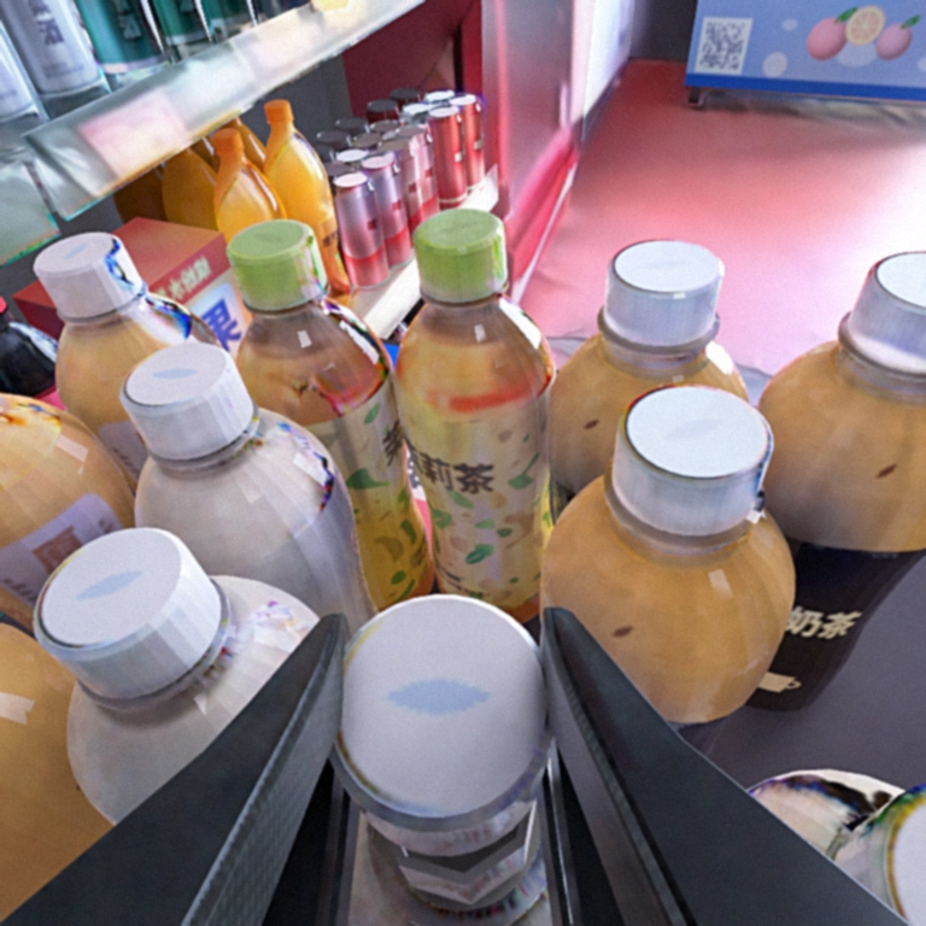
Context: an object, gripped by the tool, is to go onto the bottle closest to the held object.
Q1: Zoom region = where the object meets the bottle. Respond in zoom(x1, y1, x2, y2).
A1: zoom(290, 526, 690, 926)
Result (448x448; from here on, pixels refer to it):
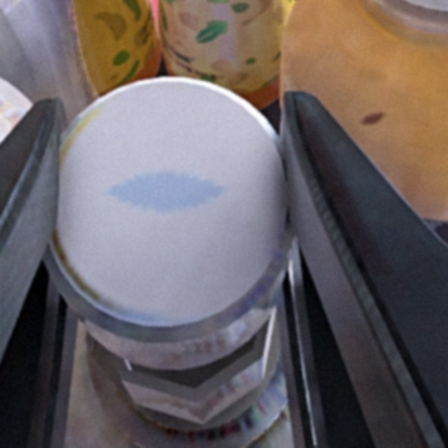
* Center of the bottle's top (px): (185, 291)
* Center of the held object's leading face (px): (174, 238)
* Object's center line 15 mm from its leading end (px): (167, 200)
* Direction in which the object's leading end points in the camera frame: [0.04, 0.63, 0.78]
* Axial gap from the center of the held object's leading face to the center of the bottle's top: 0.59 cm
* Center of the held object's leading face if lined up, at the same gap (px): (182, 276)
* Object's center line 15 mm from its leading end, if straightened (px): (164, 191)
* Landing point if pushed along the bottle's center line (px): (178, 254)
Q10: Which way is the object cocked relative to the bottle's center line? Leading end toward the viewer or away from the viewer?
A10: Away
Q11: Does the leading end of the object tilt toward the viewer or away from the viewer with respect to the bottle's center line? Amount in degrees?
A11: Away, 4.7°
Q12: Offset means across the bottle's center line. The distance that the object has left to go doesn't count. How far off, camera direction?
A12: 5.1 mm too far from the camera.
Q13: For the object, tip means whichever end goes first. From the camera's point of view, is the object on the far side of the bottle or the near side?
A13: The far side
